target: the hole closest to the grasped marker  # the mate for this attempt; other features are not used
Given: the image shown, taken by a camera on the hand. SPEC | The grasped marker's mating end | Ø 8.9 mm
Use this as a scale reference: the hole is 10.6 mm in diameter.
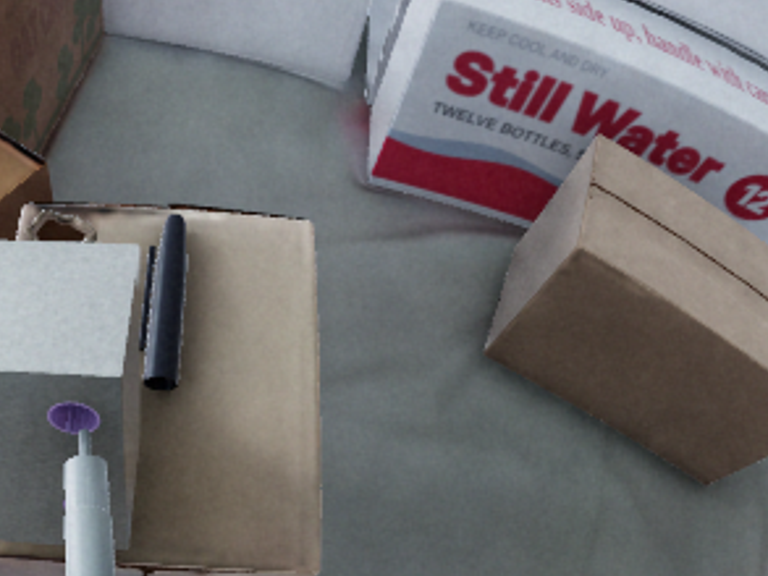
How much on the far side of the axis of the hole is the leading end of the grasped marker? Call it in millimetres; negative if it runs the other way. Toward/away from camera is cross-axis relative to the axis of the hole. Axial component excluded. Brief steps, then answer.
Leading end at [84, 429], hole at [73, 418]
Gap along the axis ≈ 3.4 mm
Pushed straight in, it lands at [86, 416]
Its miss has a component of 3.4 px towards the camera
Scale that way ≈ 2.62 px/mm
Offset = 3.4 / 2.62 = 1.3 mm
Final answer: -1.3
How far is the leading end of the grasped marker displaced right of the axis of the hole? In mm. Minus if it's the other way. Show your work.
Leading end at [84, 429], hole at [73, 418]
Gap along the axis ≈ 3.4 mm
Pushed straight in, it lands at [86, 416]
Its miss has a component of 12.1 px right
Scale that way ≈ 4.5 px/mm
Offset = 12.1 / 4.5 = 2.7 mm
Final answer: +2.7
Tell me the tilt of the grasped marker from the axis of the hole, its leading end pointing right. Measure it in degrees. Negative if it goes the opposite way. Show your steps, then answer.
Leading end at [84, 429]
30 mm back along its center line: [89, 553]
If it were straight, that would be at [65, 552]
The difference has a component of 24.1 px right
At about 5.02 px/mm, that's 24.1 / 5.02 = 4.8 mm
Its tail end leans asin(4.8 / 30) = 9° that way, so its leading end points left
Final answer: -9
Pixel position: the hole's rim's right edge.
[97, 422]
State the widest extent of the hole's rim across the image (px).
48 px
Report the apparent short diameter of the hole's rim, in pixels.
28 px
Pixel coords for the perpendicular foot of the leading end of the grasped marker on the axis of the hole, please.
[71, 431]
